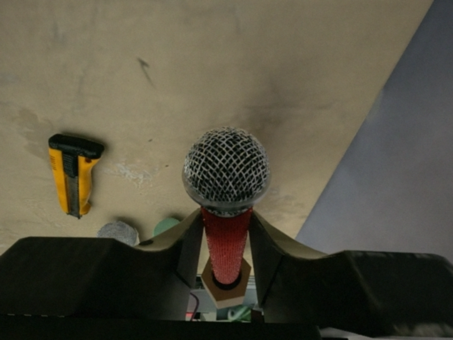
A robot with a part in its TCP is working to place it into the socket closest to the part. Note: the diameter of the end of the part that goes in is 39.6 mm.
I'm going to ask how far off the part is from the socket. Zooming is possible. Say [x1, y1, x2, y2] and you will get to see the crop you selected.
[170, 170, 290, 290]
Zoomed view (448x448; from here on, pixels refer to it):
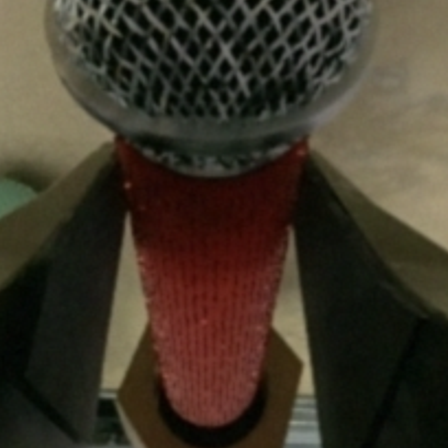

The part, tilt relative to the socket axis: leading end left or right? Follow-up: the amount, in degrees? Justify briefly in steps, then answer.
Leading end at (210, 369)
50 mm back along its center line: (210, 327)
If it were straight, that would be at (210, 319)
The difference has a component of 0.5 px right
At about 2.96 px/mm, that's 0.5 / 2.96 = 0.2 mm
Its tail end leans asin(0.2 / 50) = 0° that way
So: 0°

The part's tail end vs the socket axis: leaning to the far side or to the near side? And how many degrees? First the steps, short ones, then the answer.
If it were straight, the part would be seen about 17° from end-on
It's seen about 14° from end-on
Its tail end leans 17 - 14 = 3° to the near side, so its leading end points to the far side
So: near side, 3°

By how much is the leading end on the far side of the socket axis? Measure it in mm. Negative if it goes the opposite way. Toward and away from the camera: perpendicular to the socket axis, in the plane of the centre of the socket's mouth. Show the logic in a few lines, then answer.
Leading end at (210, 369), socket at (211, 380)
Gap along the axis ≈ 2.4 mm
Pushed straight in, it lands at (210, 371)
Its miss has a component of 8.6 px to the far side
Scale that way ≈ 2.84 px/mm
Offset = 8.6 / 2.84 = 3.0 mm
So: +3.0
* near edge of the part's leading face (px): (210, 427)
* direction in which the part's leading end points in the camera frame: [0.00, 0.70, 0.71]
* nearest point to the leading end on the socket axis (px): (211, 378)
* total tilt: 3°
